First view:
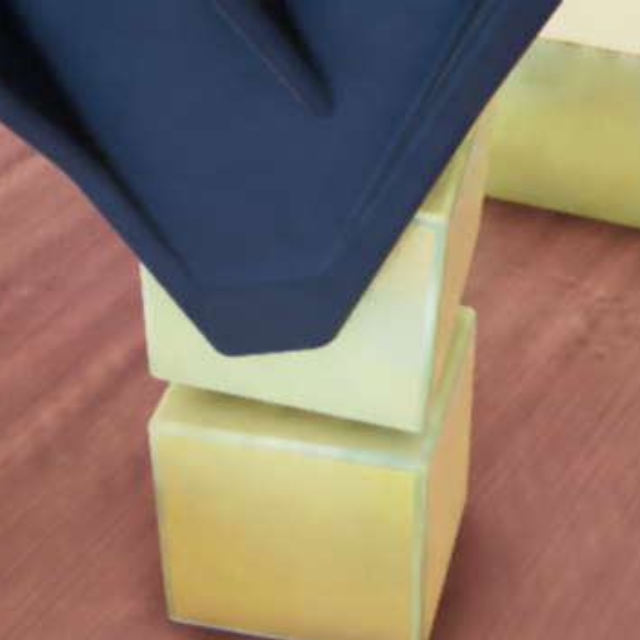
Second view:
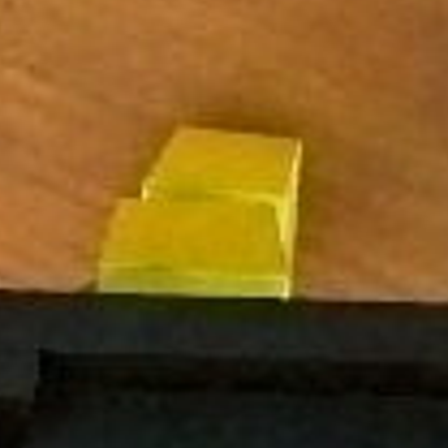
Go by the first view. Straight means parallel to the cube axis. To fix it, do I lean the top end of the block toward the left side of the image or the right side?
Left side
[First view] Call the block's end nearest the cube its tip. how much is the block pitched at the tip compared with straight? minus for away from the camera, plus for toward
-12°
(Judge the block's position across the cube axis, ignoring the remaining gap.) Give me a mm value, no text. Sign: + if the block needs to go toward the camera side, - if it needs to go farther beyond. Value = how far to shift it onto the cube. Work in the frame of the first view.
2.6
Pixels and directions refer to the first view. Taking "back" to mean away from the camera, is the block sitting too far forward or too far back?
too far back
